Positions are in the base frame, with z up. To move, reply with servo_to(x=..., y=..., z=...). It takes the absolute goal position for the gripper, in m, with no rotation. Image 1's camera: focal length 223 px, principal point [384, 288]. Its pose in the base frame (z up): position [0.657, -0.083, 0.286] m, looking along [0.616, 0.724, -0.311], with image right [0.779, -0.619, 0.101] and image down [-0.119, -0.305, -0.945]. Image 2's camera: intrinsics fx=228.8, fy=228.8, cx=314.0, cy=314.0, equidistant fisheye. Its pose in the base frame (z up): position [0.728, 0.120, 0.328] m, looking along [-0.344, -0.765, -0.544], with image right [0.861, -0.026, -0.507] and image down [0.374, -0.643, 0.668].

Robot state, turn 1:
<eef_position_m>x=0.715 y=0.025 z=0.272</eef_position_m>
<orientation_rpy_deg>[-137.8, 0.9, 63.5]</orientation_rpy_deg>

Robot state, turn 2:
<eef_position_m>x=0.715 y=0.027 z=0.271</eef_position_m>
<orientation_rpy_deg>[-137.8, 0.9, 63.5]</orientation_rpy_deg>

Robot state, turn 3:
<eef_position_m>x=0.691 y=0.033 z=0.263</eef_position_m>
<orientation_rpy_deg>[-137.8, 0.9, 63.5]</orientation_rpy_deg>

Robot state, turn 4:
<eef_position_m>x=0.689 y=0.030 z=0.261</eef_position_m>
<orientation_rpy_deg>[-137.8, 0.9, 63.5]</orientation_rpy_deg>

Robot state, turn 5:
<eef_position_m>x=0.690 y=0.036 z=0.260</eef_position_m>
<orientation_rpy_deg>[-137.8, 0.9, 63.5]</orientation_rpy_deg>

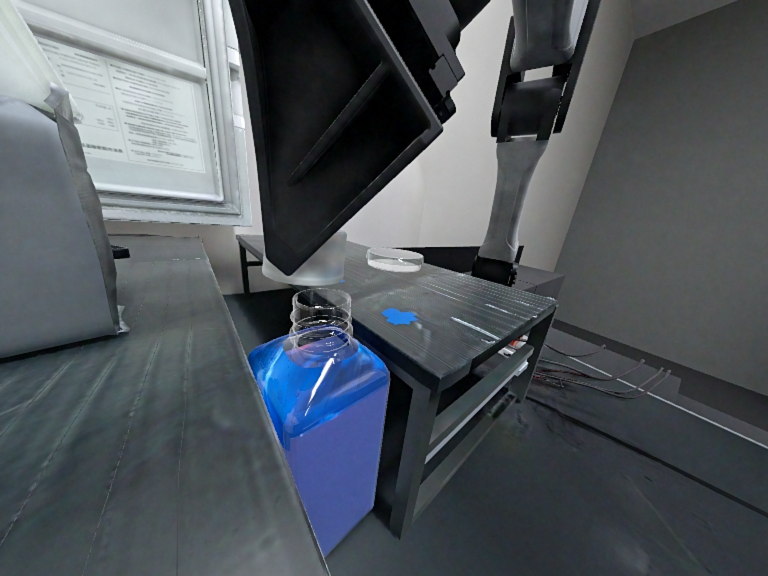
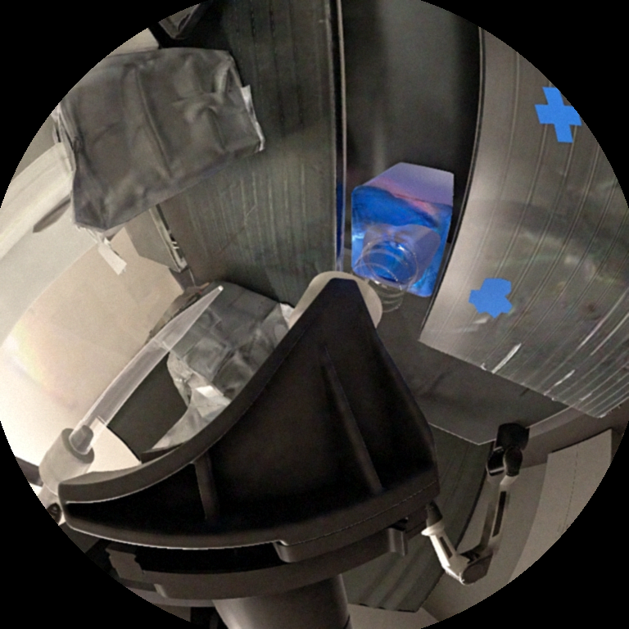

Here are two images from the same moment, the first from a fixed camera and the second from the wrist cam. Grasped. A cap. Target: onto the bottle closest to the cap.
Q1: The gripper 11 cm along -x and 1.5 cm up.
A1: servo_to(x=0.580, y=0.036, z=0.275)
